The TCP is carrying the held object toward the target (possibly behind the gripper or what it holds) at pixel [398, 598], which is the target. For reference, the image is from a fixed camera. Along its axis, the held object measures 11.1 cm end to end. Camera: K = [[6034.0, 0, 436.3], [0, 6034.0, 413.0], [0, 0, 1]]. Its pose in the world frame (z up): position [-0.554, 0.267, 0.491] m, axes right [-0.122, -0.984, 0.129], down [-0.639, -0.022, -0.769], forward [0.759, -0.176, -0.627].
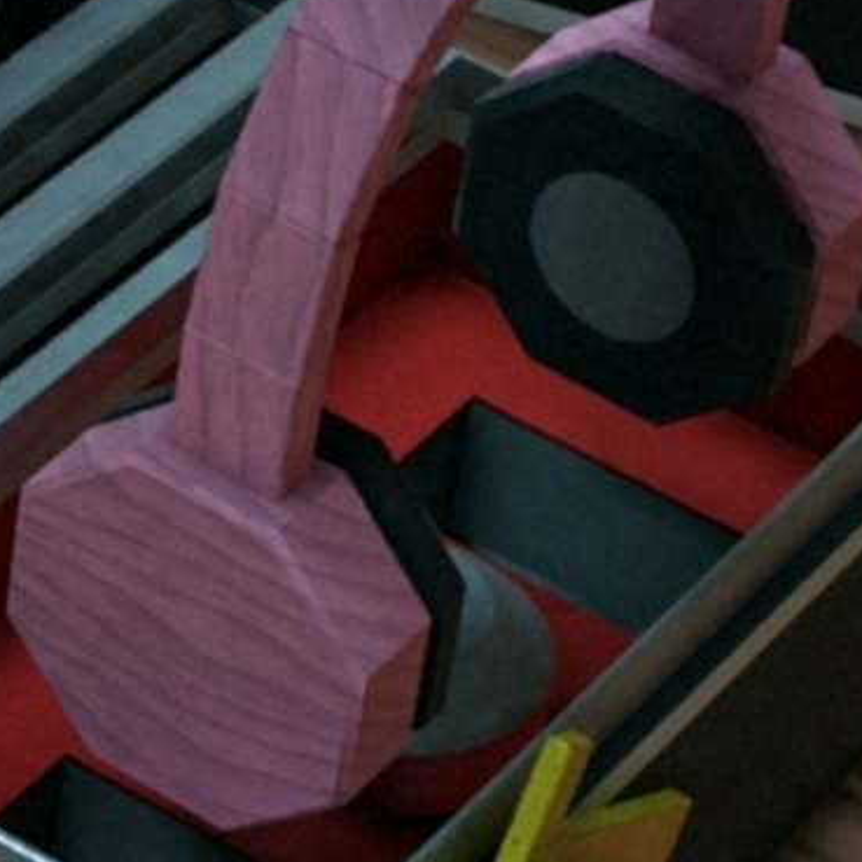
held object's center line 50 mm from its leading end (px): (494, 201)
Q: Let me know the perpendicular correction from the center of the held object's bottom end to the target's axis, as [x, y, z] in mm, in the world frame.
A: [-0.2, 2.9, 0.0]
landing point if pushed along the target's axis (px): (423, 597)
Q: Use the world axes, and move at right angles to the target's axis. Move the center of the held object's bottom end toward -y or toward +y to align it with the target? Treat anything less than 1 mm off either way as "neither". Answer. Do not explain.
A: +y
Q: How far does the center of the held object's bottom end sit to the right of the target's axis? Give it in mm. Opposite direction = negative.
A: +3
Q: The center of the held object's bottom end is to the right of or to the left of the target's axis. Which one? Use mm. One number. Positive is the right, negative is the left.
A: +3
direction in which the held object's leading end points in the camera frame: [-0.13, 0.75, 0.65]
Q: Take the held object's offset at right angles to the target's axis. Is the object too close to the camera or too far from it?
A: Too far
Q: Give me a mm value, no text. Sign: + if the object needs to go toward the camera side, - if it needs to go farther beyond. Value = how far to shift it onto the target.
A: 1
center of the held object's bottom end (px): (432, 541)
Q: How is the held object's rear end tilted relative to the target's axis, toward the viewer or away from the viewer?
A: toward
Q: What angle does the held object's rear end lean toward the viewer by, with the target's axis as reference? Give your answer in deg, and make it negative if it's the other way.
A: +2
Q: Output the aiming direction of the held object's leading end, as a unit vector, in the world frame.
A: [0.04, 0.00, -1.00]
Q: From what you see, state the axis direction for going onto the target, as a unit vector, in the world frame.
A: [0.00, 0.00, -1.00]
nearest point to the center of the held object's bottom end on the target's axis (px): (408, 542)
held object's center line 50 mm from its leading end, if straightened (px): (492, 191)
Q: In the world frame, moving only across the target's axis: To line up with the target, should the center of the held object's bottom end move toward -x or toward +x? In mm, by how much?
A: 0 mm
